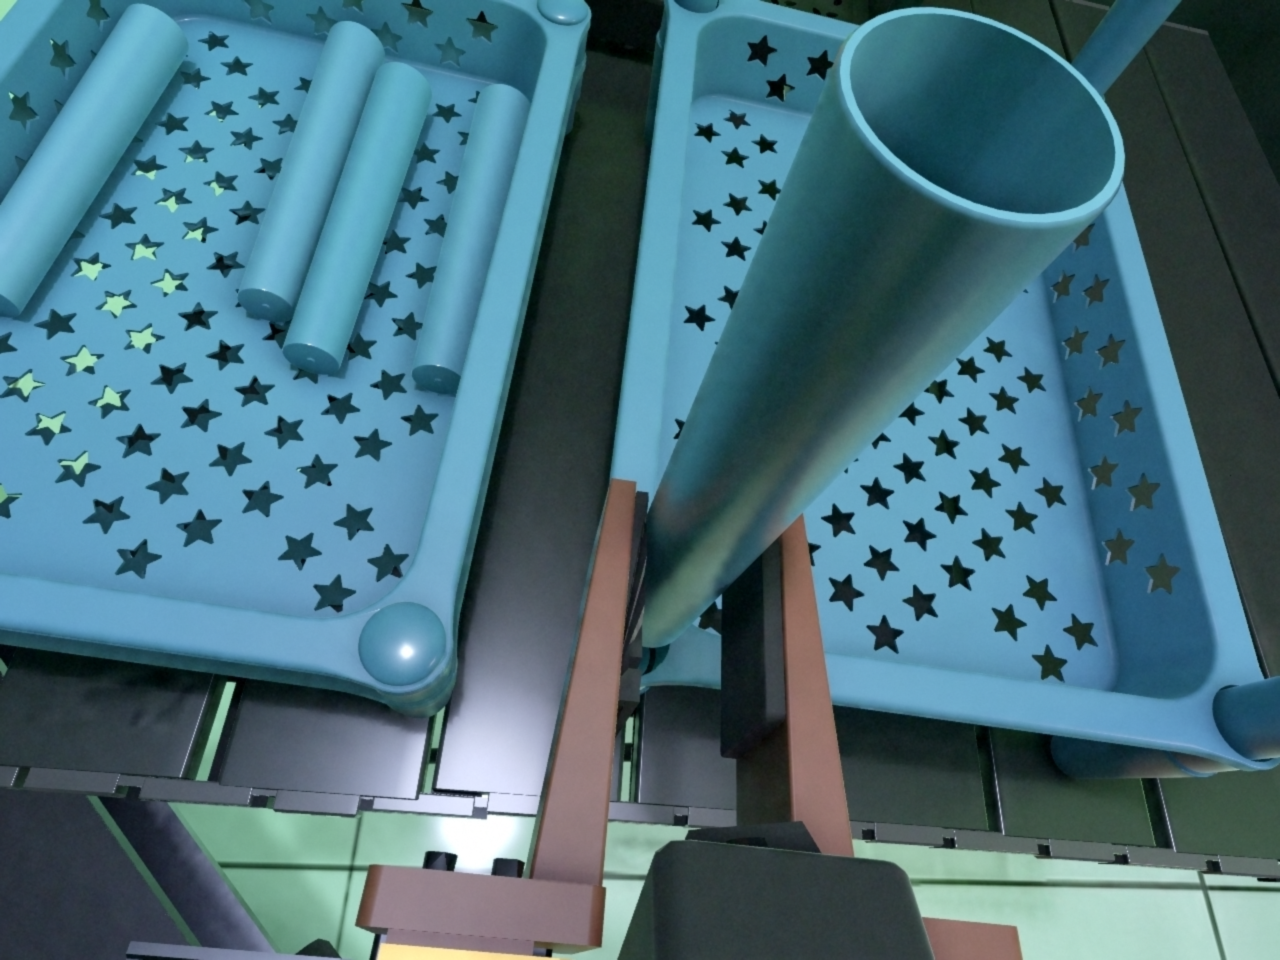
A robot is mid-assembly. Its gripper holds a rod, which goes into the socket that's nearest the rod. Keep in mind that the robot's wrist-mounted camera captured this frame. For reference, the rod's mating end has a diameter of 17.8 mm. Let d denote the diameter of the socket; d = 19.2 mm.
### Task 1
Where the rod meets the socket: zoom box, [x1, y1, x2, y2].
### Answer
[530, 460, 760, 690]
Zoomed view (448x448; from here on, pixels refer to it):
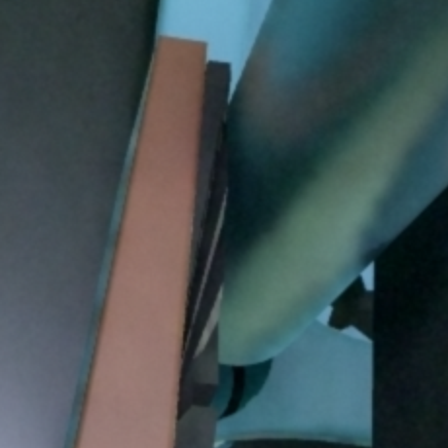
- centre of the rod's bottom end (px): (232, 292)
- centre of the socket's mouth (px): (195, 341)
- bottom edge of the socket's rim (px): (194, 422)
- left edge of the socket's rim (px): (115, 337)
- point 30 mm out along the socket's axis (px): (242, 267)
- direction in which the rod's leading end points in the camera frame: [-0.17, 0.42, 0.89]
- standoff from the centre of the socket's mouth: 13.1 mm
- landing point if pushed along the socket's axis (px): (213, 322)
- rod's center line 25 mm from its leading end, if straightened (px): (279, 221)
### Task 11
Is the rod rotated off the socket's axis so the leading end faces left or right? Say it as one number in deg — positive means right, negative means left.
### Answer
0
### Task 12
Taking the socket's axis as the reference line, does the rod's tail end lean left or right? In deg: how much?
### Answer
0°
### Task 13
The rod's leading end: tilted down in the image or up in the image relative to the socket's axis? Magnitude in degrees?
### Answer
1° up
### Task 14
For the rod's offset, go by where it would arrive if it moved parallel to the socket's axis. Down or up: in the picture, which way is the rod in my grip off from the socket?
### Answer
up
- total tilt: 1°
